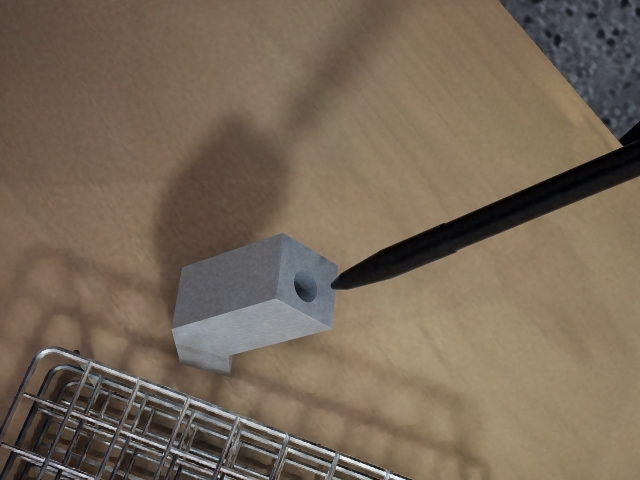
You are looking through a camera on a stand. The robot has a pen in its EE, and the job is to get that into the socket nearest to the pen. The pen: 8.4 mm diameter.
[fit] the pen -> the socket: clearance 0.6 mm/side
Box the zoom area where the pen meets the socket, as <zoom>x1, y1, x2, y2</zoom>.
<zoom>270, 240, 440, 410</zoom>
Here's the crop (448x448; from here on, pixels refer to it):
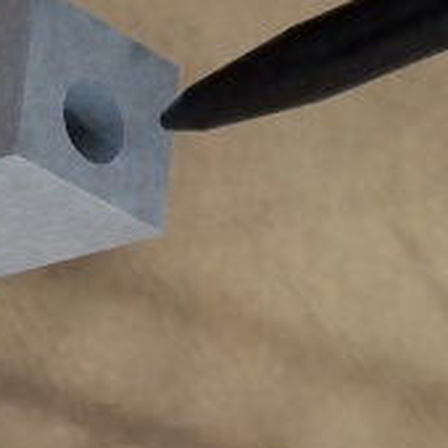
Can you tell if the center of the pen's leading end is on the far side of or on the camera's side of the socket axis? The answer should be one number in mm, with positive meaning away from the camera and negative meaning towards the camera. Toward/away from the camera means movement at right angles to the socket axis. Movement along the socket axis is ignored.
-1
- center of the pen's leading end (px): [164, 122]
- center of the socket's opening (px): [94, 120]
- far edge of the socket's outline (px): [121, 113]
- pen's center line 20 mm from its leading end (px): [308, 63]
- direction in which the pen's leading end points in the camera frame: [-0.72, 0.33, 0.61]
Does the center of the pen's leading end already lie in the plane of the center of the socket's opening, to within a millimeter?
no
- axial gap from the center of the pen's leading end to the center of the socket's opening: 10 mm
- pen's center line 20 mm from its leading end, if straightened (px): [312, 79]
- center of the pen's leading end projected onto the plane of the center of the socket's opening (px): [96, 142]
